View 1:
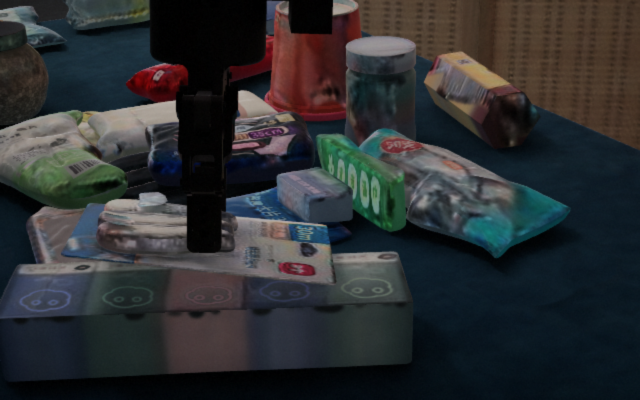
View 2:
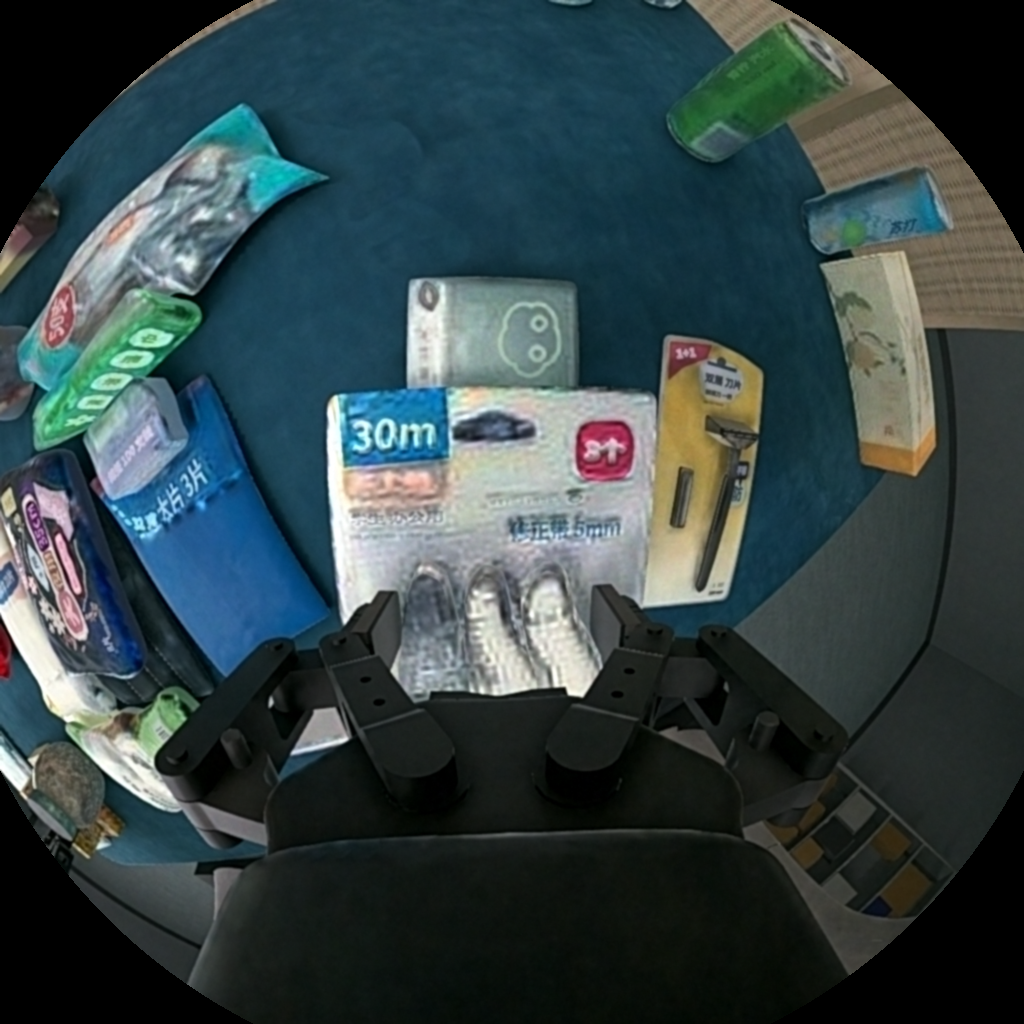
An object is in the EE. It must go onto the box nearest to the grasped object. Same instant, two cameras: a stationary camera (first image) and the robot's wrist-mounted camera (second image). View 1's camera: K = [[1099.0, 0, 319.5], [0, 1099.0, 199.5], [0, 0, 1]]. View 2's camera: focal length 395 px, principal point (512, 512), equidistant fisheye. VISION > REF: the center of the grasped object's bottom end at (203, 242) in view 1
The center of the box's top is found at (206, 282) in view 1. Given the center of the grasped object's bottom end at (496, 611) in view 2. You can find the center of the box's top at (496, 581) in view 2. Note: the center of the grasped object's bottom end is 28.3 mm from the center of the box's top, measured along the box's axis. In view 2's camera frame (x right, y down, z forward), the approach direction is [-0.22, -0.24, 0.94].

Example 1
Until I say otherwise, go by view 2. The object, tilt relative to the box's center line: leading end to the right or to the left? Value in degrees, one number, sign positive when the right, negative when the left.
+6
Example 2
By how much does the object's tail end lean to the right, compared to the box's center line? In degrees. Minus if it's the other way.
-6
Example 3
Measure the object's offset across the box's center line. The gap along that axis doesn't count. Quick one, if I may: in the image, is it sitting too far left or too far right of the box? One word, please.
left
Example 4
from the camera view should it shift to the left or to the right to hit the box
to the right
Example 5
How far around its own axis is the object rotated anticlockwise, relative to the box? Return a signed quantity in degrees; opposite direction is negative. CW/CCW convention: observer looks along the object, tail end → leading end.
0
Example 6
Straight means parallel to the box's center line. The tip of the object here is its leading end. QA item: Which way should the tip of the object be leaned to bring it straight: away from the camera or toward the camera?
The tip should be leaned 11° toward the camera.
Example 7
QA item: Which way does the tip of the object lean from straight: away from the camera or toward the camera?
The tip leans 11° away from the camera.
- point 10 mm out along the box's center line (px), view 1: (205, 269)
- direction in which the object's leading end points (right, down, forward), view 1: [-0.11, 0.96, 0.26]
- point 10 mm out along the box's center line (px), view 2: (500, 590)
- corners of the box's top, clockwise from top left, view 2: (404, 273), (579, 282), (558, 760), (441, 778)
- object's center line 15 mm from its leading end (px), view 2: (497, 625)
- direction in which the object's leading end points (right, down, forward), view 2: [-0.06, -0.11, 0.99]
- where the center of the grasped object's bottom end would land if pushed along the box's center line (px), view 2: (485, 582)
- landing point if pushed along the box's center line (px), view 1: (205, 278)
